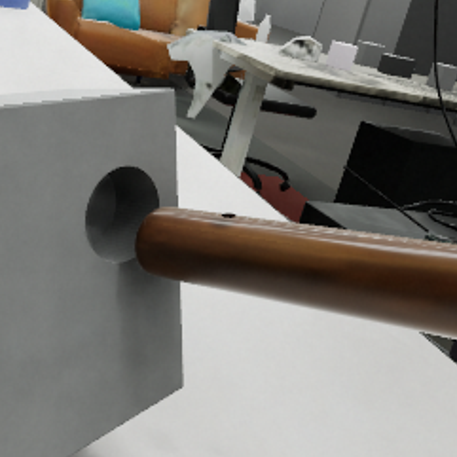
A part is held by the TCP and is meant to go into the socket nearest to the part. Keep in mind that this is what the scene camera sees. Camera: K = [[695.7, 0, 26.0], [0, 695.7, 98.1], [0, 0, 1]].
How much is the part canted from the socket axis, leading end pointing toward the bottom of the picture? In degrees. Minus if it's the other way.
1

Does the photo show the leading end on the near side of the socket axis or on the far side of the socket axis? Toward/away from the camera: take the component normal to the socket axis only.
far side

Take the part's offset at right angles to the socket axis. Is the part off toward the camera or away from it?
away

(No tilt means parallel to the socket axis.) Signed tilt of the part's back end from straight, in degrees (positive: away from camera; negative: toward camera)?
+3°

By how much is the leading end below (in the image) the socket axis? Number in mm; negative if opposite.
3.6

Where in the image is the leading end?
(152, 239)

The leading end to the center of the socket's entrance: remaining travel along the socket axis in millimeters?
2.3 mm

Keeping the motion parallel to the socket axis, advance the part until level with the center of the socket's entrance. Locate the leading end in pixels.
(142, 237)
